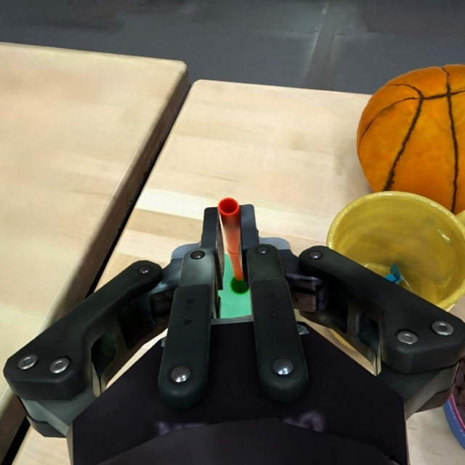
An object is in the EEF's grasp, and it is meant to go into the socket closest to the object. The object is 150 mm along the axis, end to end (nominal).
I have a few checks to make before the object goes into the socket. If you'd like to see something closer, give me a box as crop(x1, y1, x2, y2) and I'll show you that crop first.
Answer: crop(200, 210, 300, 310)
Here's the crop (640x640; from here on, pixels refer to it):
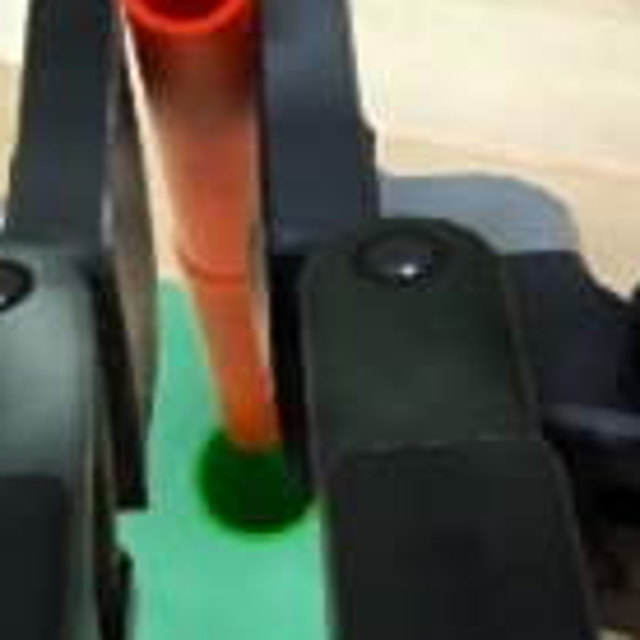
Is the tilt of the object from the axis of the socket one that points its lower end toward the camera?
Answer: no
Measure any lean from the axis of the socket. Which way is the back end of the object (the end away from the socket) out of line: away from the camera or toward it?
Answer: Toward it
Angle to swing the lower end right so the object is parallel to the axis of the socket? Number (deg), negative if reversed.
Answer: 0.6
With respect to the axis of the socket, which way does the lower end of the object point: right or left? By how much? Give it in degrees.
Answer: left, 0.6 degrees
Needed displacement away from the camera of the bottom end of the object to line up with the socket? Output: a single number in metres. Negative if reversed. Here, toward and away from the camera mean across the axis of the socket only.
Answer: -0.0074
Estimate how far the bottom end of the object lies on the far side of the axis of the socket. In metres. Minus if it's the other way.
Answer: 0.0074
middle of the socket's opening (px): (261, 473)
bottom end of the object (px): (256, 409)
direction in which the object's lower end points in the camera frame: [0.05, 0.29, 0.96]
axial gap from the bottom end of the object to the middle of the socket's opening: 0.0024 m
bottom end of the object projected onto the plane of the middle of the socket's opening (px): (258, 417)
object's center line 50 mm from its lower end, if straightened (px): (208, 200)
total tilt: 15.4 degrees
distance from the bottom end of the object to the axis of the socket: 0.0074 m
